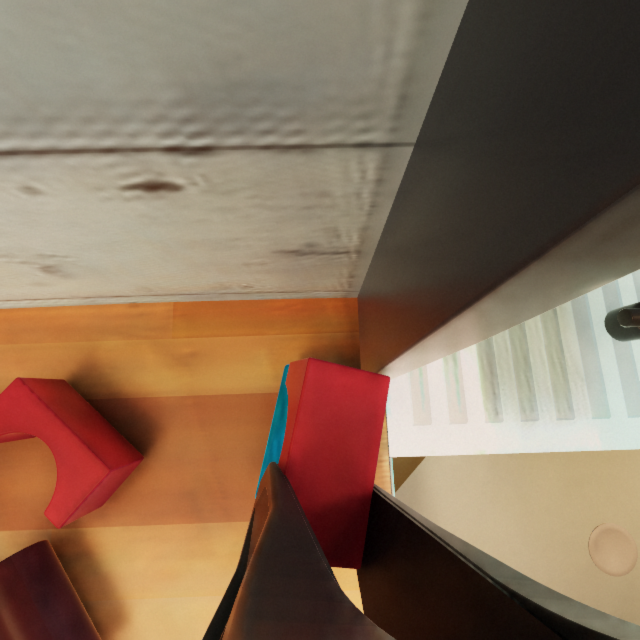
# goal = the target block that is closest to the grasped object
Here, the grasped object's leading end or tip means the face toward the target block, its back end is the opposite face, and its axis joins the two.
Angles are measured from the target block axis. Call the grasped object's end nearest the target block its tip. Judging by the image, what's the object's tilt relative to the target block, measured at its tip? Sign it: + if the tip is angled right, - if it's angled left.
-17°
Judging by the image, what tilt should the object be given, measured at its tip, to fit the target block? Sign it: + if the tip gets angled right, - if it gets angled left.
17°
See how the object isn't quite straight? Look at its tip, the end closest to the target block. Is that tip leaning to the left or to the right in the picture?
Left
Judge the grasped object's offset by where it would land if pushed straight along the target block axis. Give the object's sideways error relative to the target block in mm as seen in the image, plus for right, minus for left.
+3 mm
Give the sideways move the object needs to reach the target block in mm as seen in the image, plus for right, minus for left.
-3 mm
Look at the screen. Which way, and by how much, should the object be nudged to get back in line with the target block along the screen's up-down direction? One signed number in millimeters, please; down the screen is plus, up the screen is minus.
-2 mm
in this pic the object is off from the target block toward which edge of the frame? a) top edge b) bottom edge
b
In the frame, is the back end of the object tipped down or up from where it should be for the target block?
down
